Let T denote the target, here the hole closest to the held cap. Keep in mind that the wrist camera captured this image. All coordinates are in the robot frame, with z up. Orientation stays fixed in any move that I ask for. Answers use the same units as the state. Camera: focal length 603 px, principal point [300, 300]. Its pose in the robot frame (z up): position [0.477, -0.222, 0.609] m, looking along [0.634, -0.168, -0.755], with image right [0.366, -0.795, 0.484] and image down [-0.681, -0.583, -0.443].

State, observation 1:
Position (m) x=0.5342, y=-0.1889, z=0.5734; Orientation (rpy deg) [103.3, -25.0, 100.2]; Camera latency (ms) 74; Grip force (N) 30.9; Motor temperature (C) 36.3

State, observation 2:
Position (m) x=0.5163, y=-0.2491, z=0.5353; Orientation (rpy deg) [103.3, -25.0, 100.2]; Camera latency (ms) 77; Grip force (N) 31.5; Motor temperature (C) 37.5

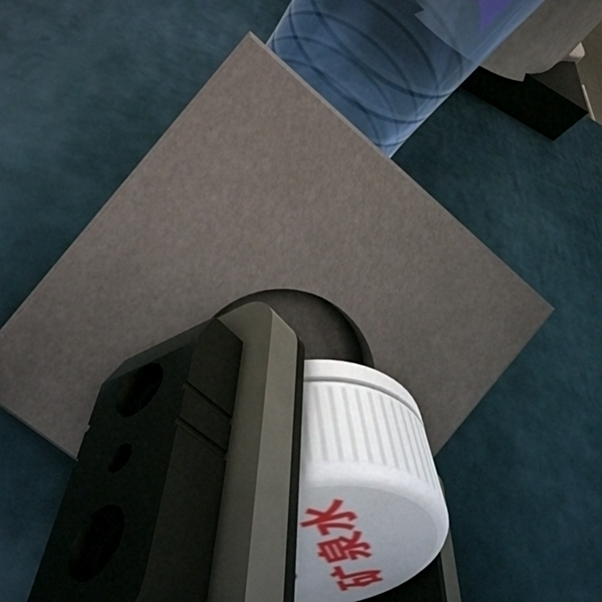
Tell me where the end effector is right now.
x=0.5163, y=-0.2491, z=0.5353

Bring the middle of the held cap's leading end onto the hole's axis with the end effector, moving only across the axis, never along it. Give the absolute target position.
x=0.5161, y=-0.2493, z=0.5352

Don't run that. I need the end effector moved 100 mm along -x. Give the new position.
x=0.4163, y=-0.2491, z=0.5353

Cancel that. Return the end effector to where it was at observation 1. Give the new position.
x=0.5342, y=-0.1889, z=0.5734
